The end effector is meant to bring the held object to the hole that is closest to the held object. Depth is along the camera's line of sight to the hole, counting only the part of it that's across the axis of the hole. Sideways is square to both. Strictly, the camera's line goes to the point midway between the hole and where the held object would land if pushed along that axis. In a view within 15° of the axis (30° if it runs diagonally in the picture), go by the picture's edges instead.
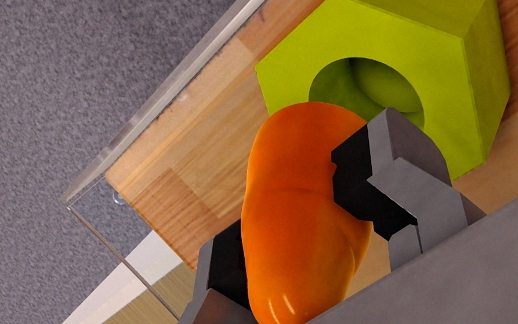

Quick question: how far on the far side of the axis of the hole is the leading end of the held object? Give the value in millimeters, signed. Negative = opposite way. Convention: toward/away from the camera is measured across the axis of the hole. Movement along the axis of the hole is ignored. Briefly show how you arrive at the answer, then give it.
Leading end at (319, 160), hole at (364, 113)
Gap along the axis ≈ 29.8 mm
Pushed straight in, it lands at (360, 106)
Its miss has a component of 3.2 px closer to the camera
Scale that way ≈ 3.23 px/mm
Offset = 3.2 / 3.23 = 1.0 mm
Final answer: -1.0
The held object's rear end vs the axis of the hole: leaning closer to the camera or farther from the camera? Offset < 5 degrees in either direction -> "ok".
Closer
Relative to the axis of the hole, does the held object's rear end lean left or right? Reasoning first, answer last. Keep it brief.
Leading end at (319, 160)
50 mm back along its center line: (278, 308)
If it were straight, that would be at (218, 297)
The difference has a component of 55.1 px right
At about 5.78 px/mm, that's 55.1 / 5.78 = 9.5 mm
Its rear end leans asin(9.5 / 50) = 11° that way, so its leading end points left
Final answer: Right
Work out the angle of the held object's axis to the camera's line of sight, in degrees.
32
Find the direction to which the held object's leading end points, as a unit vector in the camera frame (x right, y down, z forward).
[0.21, -0.48, 0.85]
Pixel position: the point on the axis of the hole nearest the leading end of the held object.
(324, 168)
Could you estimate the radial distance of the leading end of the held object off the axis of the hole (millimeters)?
2.2
